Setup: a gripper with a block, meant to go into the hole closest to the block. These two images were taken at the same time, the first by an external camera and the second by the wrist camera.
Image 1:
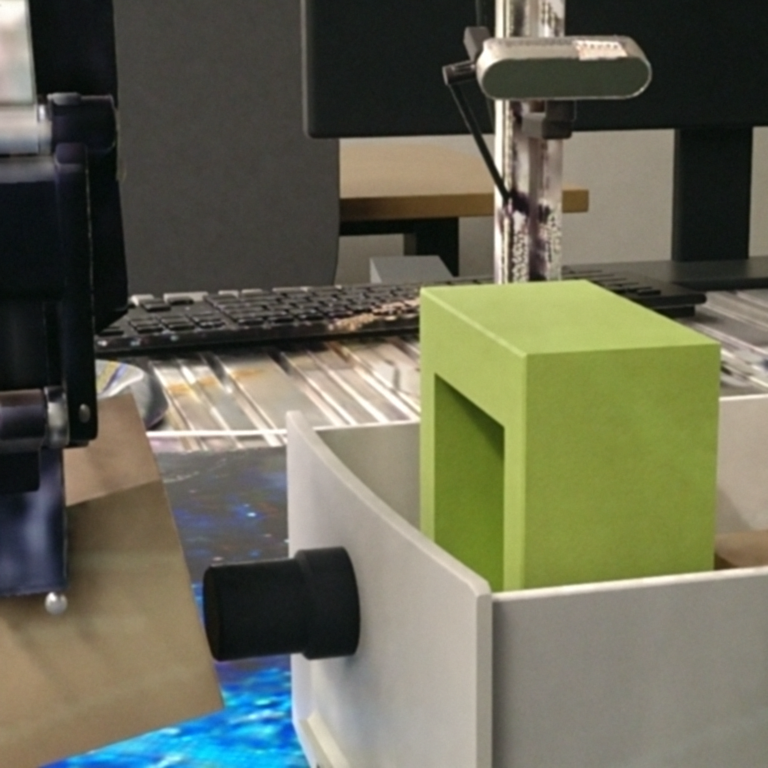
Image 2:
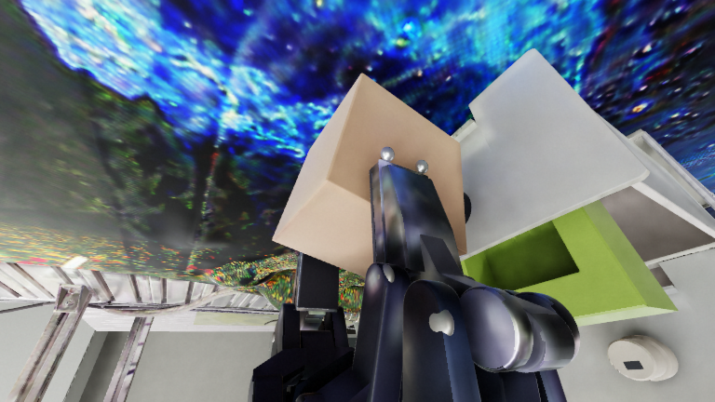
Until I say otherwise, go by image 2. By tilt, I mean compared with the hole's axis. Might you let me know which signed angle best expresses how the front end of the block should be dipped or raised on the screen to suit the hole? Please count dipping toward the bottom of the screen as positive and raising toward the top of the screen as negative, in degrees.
-11°
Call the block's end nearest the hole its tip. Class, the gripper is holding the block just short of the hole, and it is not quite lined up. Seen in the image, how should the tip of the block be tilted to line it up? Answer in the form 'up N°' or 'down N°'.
up 11°
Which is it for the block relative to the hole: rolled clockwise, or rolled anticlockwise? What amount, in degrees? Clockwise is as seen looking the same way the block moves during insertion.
6° clockwise
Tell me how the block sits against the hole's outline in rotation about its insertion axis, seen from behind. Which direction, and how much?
Clockwise, 6 degrees
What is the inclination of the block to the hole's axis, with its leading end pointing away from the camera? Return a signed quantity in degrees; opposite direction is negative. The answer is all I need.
-7
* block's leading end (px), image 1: (177, 544)
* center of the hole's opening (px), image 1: (466, 520)
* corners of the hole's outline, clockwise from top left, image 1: (434, 371), (504, 427), (502, 685), (434, 600)
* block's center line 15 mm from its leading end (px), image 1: (115, 563)
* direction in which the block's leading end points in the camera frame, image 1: [0.95, -0.27, 0.15]
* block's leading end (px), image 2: (416, 215)
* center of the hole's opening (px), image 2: (500, 239)
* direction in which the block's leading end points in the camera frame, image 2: [0.84, 0.43, 0.34]
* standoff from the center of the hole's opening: 71.1 mm
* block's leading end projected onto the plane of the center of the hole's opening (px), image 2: (499, 239)
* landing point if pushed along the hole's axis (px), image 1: (467, 522)
